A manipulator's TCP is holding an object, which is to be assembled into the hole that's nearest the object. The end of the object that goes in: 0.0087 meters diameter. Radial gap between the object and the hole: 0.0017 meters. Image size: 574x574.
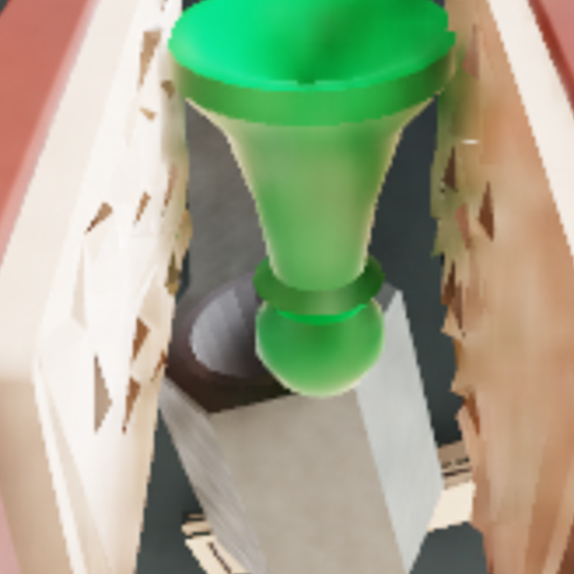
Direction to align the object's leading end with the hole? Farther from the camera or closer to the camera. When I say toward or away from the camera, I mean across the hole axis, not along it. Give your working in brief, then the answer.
Leading end at (321, 378), hole at (267, 322)
Gap along the axis ≈ 0.1 mm
Pushed straight in, it lands at (321, 379)
Its miss has a component of 69.3 px closer to the camera
Scale that way ≈ 8.54 px/mm
Offset = 69.3 / 8.54 = 8.1 mm
=> farther

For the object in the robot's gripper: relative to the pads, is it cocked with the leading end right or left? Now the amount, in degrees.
2 deg right

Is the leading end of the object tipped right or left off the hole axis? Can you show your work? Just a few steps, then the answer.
Leading end at (321, 378)
20 mm back along its center line: (313, 125)
If it were straight, that would be at (251, 135)
The difference has a component of 63.0 px right
At about 16.52 px/mm, that's 63.0 / 16.52 = 3.8 mm
Its back end leans asin(3.8 / 20) = 11° that way, so its leading end points left
=> left

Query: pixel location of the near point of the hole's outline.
(281, 371)

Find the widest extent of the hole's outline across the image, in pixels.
160

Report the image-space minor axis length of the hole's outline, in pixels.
96

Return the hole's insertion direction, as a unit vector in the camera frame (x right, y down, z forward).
[0.22, 0.89, 0.40]

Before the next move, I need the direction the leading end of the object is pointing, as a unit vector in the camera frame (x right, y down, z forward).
[0.03, 0.92, 0.39]

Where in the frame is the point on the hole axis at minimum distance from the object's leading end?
(267, 322)
